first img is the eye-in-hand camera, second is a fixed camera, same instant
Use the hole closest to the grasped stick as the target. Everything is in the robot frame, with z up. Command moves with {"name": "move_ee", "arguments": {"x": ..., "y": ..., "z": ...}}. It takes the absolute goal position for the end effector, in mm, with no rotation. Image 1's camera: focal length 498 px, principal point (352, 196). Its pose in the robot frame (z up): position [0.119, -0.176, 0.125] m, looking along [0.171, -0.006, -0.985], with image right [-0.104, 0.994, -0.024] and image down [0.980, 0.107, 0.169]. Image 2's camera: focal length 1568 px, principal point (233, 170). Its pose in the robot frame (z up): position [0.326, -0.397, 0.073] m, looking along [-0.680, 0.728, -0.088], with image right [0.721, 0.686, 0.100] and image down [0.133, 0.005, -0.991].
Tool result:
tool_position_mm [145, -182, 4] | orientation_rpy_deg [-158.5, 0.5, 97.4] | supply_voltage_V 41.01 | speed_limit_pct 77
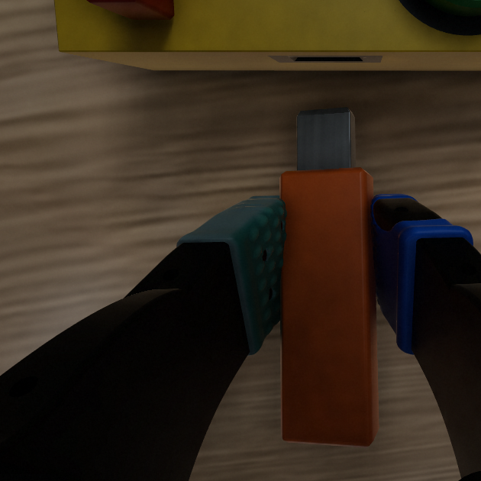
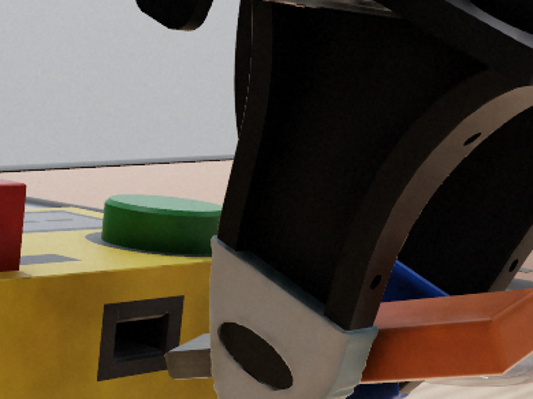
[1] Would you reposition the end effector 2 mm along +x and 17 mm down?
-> {"name": "move_ee", "arguments": {"x": 147, "y": -182, "z": -13}}
